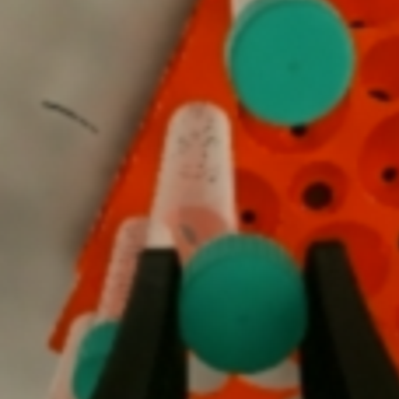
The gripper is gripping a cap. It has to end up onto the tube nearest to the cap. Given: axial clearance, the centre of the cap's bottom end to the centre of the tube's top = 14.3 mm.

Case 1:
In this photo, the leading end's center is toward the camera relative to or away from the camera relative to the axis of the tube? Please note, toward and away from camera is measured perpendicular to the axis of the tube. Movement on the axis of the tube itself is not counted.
away
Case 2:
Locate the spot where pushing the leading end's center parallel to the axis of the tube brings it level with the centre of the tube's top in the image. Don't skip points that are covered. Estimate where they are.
[238, 251]
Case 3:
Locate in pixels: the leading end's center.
[241, 293]
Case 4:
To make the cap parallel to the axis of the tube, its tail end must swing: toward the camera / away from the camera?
away
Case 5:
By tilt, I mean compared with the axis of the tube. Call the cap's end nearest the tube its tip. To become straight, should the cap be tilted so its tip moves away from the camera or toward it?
It should be tilted so its tip moves toward the camera.
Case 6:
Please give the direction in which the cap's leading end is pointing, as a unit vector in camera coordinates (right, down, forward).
[0.05, -0.31, 0.95]
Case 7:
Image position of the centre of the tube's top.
[191, 243]
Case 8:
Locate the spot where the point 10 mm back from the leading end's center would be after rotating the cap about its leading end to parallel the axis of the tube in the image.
[243, 327]
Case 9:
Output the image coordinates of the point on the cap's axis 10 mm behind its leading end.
[242, 317]
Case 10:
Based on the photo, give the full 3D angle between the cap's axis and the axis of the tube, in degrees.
11 degrees
